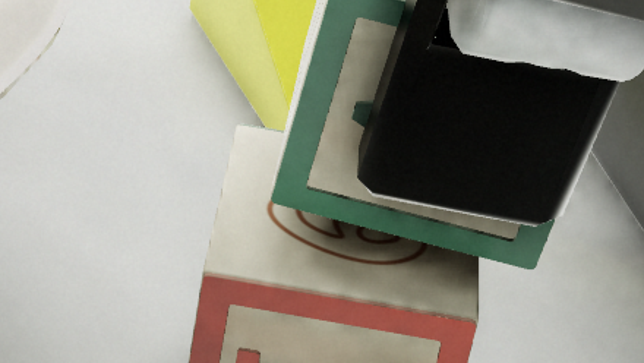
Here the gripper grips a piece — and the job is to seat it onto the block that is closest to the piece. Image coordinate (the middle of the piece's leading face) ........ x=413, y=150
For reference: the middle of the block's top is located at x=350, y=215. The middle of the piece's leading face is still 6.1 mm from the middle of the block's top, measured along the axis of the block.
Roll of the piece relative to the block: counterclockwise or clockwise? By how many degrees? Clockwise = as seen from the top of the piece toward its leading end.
1 deg clockwise

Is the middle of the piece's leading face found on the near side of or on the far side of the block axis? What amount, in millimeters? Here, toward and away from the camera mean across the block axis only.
6.3 mm to the far side

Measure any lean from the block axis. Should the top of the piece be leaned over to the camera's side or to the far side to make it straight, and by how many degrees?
To the far side, 6 degrees.

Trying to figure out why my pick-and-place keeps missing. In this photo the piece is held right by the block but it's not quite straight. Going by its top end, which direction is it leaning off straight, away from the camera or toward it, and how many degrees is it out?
Toward the camera, 6°

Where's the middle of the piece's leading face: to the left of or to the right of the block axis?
Right

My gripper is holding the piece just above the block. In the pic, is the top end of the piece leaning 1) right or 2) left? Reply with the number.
1

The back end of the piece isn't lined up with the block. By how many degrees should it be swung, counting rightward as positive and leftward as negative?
-5°
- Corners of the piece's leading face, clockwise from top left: x=305, y=41, x=541, y=103, x=535, y=273, x=267, y=203
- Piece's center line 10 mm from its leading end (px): x=436, y=82
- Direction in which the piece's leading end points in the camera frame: [-0.24, 0.79, 0.56]
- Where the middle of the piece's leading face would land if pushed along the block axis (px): x=403, y=194
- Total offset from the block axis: 8.3 mm
